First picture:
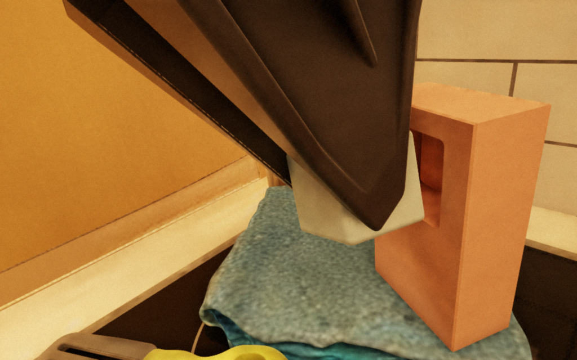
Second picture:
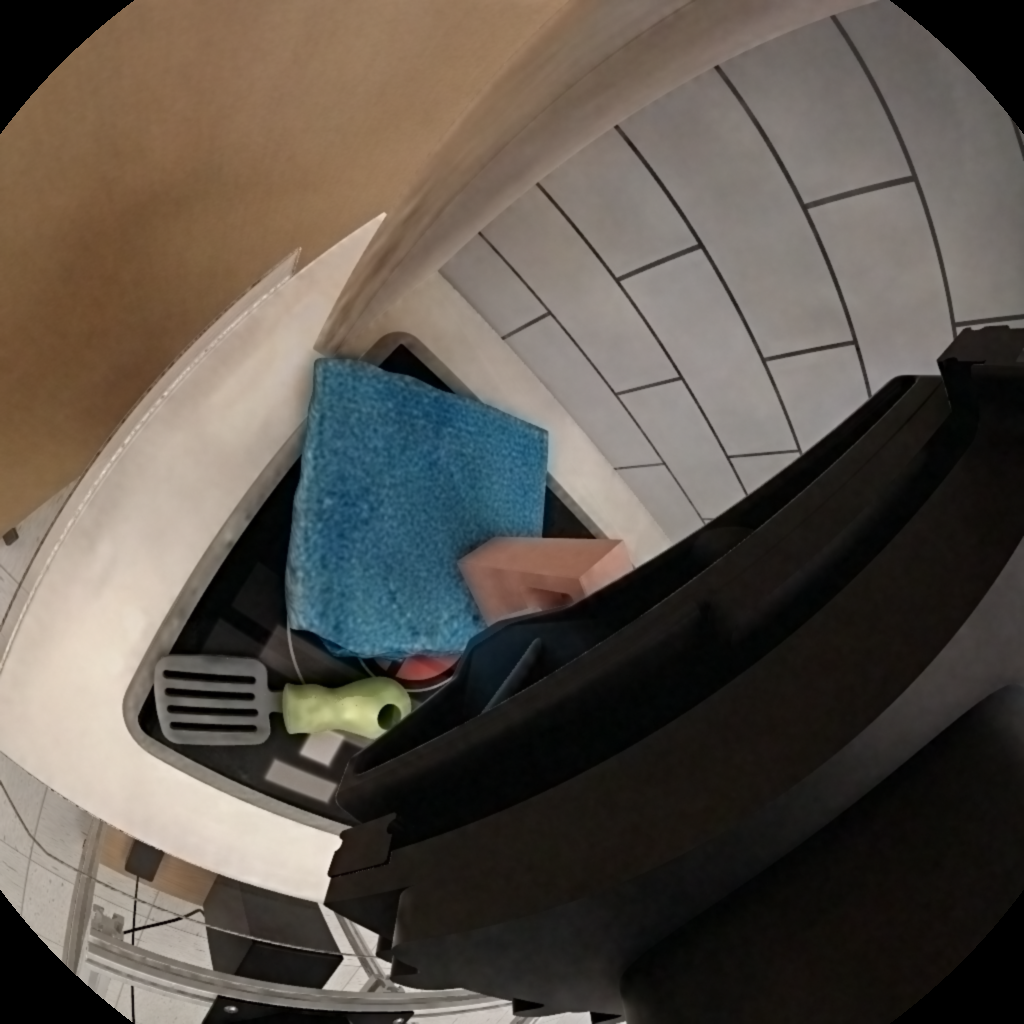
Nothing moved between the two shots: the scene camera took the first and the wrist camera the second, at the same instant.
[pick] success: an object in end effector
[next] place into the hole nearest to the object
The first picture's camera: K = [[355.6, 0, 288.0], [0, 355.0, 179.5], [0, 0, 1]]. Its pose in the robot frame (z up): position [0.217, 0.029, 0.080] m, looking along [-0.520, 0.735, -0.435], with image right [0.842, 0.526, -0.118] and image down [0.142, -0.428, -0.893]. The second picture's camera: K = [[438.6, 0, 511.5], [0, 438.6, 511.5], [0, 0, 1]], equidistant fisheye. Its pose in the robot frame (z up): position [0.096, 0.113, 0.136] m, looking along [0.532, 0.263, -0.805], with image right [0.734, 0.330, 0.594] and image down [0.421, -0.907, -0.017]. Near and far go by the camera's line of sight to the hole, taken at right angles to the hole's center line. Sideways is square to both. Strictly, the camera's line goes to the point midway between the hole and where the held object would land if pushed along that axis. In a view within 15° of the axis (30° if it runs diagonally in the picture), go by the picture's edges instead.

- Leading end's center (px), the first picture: [387, 174]
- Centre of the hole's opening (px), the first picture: [408, 170]
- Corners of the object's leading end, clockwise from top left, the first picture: [354, 137], [415, 127], [428, 220], [365, 210]
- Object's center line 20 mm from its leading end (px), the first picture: [326, 189]
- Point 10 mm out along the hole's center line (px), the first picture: [377, 179]
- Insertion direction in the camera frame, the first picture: [0.93, -0.25, 0.25]
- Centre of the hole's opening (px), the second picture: [557, 623]
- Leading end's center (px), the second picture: [544, 636]
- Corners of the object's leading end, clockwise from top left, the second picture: [500, 614], [537, 602], [591, 660], [549, 664]
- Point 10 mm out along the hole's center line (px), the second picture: [535, 642]
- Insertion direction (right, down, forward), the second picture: [0.71, -0.45, 0.54]
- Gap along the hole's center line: 6.8 mm
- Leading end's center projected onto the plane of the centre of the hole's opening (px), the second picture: [558, 624]
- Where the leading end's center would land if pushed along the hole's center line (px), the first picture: [408, 168]

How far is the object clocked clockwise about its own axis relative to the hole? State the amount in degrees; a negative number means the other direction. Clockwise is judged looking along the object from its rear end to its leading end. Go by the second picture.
-19

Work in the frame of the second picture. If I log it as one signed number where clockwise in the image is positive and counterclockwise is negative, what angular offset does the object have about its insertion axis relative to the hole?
-19°

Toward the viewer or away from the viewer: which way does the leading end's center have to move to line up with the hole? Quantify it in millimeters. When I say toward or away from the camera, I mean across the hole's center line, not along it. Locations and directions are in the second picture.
Away, 0.6 mm

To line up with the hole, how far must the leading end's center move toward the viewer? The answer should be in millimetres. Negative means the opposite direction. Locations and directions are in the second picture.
-0.6

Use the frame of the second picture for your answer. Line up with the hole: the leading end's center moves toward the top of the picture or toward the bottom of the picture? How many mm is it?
Up, 0.5 mm

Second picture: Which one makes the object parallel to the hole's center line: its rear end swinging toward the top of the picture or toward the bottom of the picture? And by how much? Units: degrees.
Up, 11 degrees

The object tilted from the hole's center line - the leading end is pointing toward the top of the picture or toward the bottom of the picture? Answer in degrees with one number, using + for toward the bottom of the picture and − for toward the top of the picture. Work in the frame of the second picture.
-11

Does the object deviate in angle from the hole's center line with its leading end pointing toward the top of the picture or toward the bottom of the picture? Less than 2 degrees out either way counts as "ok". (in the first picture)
ok
